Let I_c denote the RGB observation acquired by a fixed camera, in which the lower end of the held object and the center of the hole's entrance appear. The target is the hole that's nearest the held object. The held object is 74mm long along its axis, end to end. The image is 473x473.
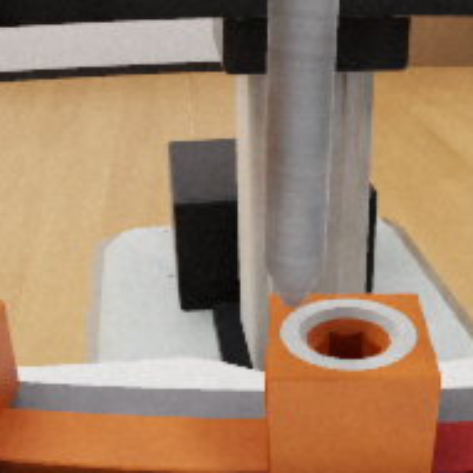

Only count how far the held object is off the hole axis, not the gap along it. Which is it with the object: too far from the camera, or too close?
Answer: Too close to the camera, 5.1 mm.

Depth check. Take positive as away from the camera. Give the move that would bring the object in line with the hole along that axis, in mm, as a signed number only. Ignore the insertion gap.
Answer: +5.1

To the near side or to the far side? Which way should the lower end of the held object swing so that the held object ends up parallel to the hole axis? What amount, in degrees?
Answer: Near side, 3 degrees

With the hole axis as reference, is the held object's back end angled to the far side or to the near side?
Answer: Near side
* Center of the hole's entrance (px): (348, 331)
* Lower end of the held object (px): (293, 304)
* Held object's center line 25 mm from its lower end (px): (301, 63)
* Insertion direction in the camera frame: [-0.03, 0.94, 0.35]
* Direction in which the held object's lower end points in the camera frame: [-0.05, 0.91, 0.40]

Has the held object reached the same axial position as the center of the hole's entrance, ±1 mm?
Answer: No
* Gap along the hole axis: 6.3 mm
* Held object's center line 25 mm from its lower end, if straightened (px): (294, 59)
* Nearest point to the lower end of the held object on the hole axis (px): (350, 281)
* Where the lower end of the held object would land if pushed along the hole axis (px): (293, 356)
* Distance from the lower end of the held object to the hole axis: 7.8 mm
